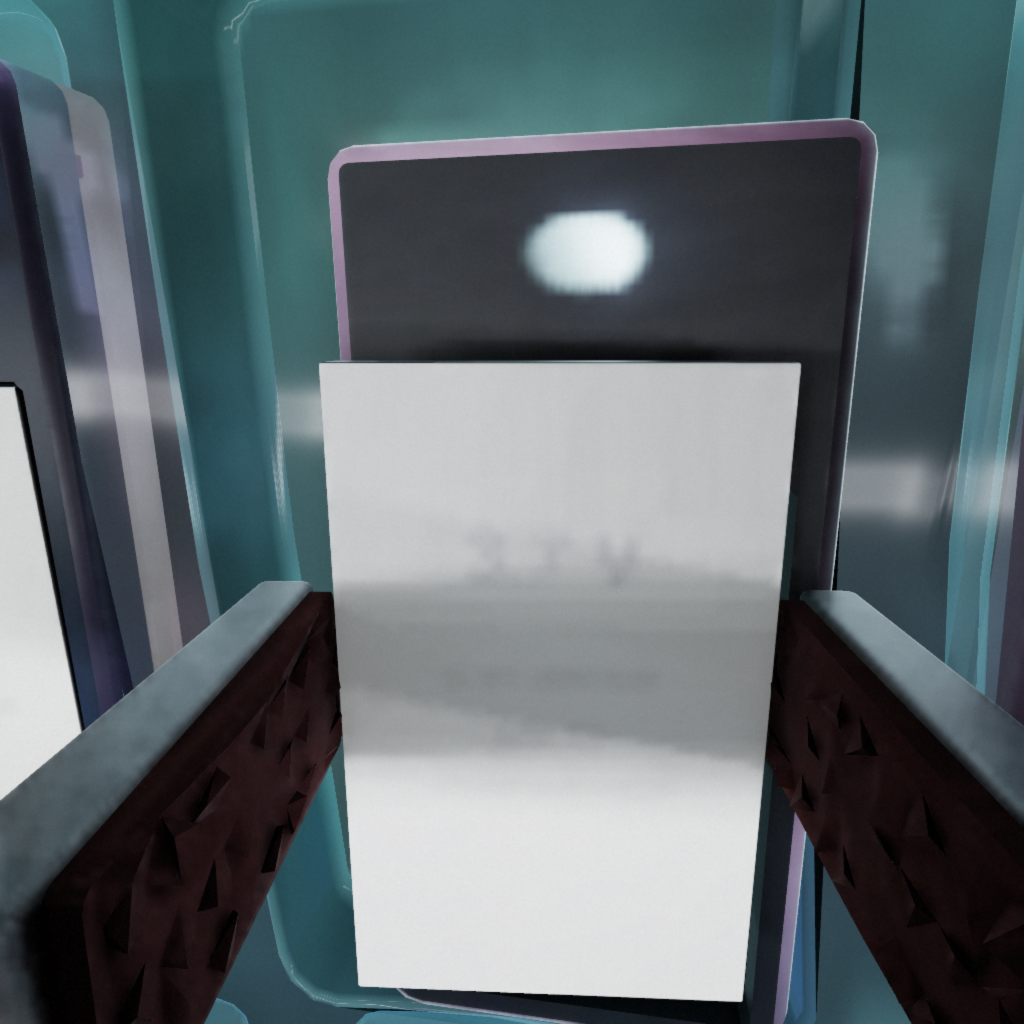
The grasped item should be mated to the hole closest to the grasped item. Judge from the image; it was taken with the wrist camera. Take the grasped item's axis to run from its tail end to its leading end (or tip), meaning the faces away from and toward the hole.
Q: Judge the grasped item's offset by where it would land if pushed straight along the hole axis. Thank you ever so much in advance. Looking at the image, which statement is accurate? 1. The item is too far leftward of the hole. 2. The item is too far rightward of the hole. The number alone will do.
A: 1
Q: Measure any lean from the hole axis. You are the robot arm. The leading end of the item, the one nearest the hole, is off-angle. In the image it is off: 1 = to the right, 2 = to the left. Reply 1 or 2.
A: 2
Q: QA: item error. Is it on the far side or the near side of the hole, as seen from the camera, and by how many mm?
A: Near side, 13.1 mm
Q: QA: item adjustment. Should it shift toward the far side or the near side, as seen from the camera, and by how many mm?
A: Far side, 13.1 mm
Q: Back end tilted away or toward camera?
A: toward
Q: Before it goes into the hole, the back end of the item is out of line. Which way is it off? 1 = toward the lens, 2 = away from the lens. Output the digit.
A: 1
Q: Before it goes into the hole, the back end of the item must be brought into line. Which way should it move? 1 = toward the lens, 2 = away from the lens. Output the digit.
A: 2
